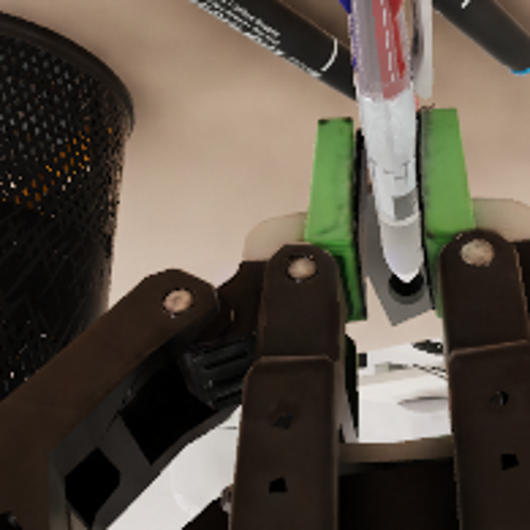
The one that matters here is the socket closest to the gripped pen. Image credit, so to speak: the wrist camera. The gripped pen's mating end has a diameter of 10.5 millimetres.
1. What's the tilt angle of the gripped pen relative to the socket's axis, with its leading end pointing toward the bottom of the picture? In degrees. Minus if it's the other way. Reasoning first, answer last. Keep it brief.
Leading end at (407,276)
50 mm back along its center line: (398,206)
If it were straight, that would be at (409,302)
The difference has a component of 93.6 px toward the top of the picture
At about 4.2 px/mm, that's 93.6 / 4.2 = 22.3 mm
Its rear end leans asin(22.3 / 50) = 26° that way, so its leading end points toward the bottom of the picture
Answer: 26

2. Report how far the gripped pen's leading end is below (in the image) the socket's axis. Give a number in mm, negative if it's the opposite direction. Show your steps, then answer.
Leading end at (407,276), socket at (407,286)
Gap along the axis ≈ 2.3 mm
Pushed straight in, it lands at (407,276)
Its miss has a component of 10.4 px toward the top of the picture
Scale that way ≈ 3.26 px/mm
Offset = 10.4 / 3.26 = 3.2 mm
Answer: -3.2

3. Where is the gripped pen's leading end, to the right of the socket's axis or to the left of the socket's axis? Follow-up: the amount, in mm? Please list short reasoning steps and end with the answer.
Leading end at (407,276), socket at (407,286)
Gap along the axis ≈ 2.3 mm
Pushed straight in, it lands at (407,276)
Its miss has a component of 0.1 px right
Scale that way ≈ 3.39 px/mm
Offset = 0.1 / 3.39 = 0.0 mm
Answer: 0.0 mm

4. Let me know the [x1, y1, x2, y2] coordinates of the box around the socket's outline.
[388, 268, 426, 304]

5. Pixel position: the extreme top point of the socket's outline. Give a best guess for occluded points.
(407,267)

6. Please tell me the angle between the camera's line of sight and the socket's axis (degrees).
8
